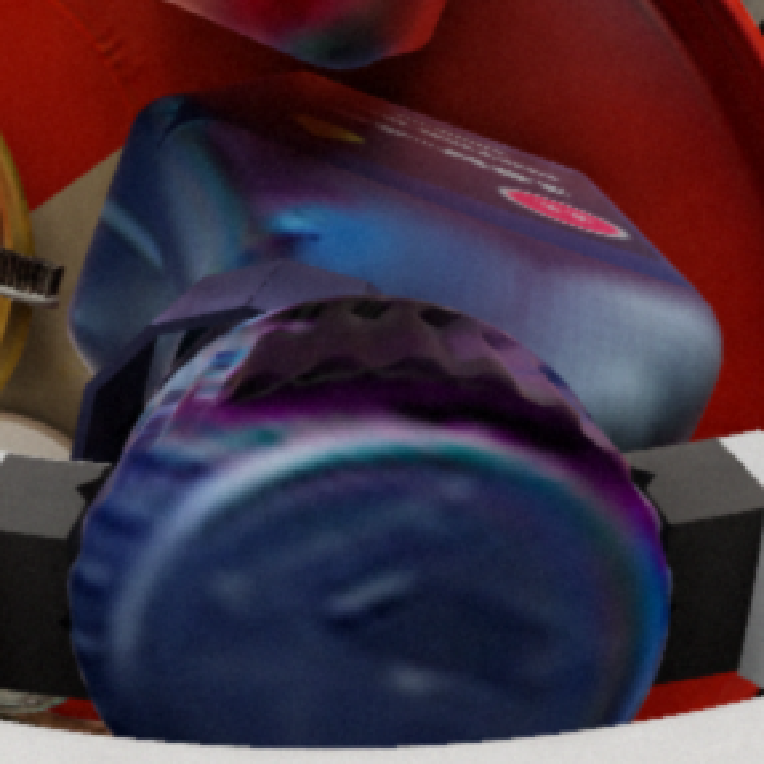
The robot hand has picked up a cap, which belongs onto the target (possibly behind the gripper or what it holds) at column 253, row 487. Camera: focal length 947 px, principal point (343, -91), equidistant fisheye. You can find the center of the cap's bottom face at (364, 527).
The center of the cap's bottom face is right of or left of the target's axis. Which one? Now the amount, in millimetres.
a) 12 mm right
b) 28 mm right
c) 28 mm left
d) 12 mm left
a

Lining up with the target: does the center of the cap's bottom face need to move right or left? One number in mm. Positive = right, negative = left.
-12

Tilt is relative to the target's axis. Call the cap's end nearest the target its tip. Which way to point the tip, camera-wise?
Toward the camera.

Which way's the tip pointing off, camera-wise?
Away from the camera.

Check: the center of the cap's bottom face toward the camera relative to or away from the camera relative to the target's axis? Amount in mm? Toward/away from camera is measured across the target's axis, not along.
4 mm toward

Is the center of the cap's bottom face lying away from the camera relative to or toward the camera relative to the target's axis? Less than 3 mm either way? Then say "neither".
Toward

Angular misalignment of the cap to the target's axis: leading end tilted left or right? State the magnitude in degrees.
4° left

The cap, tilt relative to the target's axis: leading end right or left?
Left

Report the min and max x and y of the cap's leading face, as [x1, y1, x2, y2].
[118, 294, 607, 723]

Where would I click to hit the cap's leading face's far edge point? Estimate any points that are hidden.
(294, 715)

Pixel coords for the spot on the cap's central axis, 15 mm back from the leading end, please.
(368, 588)

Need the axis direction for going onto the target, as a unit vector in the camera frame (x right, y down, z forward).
[0.12, 0.14, 0.98]

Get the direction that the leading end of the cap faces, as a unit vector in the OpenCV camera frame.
[0.00, 0.28, 0.96]

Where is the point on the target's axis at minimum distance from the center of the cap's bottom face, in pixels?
(235, 522)

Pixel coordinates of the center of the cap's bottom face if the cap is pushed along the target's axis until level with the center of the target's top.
(372, 490)

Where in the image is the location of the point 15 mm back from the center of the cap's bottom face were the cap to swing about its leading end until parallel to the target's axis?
(346, 608)
